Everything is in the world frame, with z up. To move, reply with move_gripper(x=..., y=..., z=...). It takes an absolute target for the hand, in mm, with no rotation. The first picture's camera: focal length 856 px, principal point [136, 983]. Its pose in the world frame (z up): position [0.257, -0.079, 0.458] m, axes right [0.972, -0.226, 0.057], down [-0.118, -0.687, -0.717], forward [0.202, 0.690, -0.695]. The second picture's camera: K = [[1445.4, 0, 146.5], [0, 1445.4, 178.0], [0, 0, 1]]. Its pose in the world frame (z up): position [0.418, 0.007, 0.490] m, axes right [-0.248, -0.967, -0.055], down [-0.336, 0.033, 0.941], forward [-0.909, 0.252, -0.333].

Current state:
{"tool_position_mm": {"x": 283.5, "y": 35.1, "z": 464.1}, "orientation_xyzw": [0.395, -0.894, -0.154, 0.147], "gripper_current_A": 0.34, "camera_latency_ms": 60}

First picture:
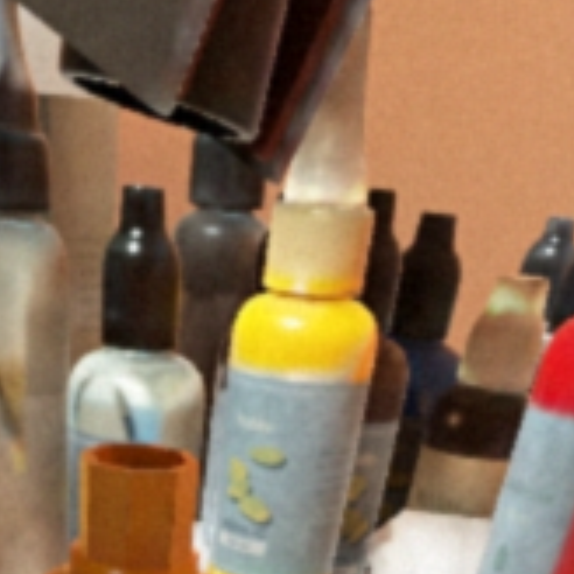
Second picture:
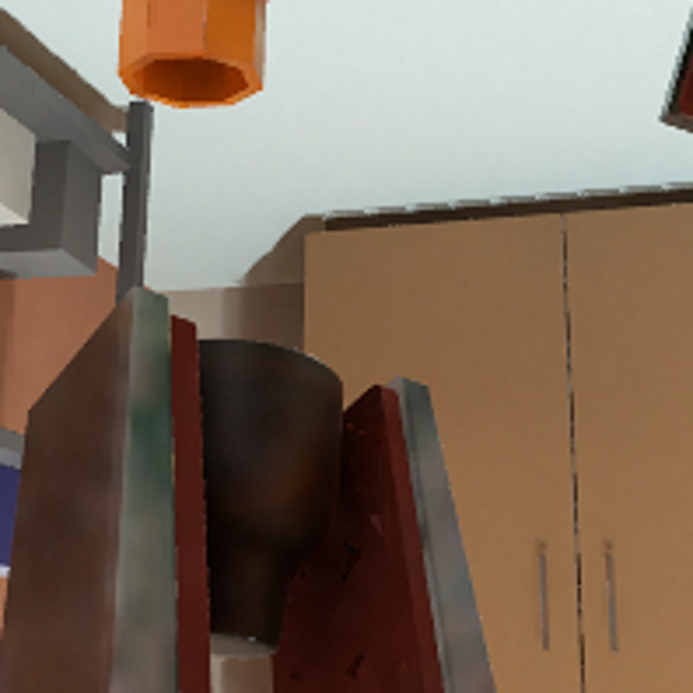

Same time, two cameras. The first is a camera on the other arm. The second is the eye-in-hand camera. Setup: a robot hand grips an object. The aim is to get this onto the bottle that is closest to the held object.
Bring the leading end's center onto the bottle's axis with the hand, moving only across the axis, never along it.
move_gripper(x=285.1, y=41.1, z=464.1)
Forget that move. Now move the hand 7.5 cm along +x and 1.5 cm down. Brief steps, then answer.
Now at {"x": 283.5, "y": 35.1, "z": 464.1}
Move by {"x": 75.0, "y": 0.0, "z": -15.0}
x: 283.5 + 75.0 = 358.5
y: 35.1 + 0.0 = 35.1
z: 464.1 - 15.0 = 449.1
Final answer: move_gripper(x=358.5, y=35.1, z=449.1)
